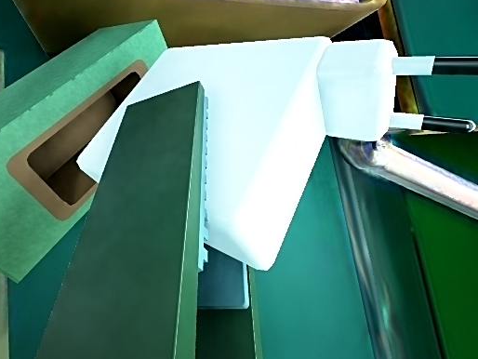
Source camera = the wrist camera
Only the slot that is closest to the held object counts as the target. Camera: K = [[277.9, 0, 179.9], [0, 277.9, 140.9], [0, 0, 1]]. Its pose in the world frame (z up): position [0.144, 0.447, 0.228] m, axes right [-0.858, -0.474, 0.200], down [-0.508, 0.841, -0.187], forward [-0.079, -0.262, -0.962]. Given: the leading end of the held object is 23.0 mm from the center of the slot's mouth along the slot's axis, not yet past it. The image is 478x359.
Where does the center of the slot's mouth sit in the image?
[104, 135]
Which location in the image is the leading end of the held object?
[141, 120]
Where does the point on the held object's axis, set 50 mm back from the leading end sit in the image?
[256, 141]
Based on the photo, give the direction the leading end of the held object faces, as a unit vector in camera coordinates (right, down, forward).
[-0.74, -0.16, 0.66]
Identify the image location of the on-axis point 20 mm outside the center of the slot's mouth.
[132, 143]
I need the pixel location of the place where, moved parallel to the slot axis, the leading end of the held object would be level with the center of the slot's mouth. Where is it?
[108, 114]
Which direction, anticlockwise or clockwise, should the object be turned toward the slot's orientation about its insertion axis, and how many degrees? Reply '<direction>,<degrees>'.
clockwise,10
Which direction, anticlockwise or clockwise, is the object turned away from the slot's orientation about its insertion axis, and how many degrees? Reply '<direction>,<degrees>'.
anticlockwise,10
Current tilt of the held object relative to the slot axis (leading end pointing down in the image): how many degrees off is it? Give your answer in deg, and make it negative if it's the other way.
1
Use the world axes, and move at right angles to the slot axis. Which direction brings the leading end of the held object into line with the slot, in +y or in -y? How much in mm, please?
+y, 8.7 mm
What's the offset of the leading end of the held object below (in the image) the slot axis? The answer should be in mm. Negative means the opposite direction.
-9.5
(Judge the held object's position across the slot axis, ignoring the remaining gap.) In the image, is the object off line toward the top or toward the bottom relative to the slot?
Toward the top
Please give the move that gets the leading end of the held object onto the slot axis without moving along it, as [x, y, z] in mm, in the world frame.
[-3.2, 8.7, -2.5]
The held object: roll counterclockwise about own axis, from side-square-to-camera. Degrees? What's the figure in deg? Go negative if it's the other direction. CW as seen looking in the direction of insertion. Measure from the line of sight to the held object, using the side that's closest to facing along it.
-34
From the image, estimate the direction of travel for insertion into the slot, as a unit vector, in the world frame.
[0.67, 0.03, -0.74]
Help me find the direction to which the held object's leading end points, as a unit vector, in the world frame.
[0.66, 0.04, -0.75]
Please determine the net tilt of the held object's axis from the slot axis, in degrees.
1 degree
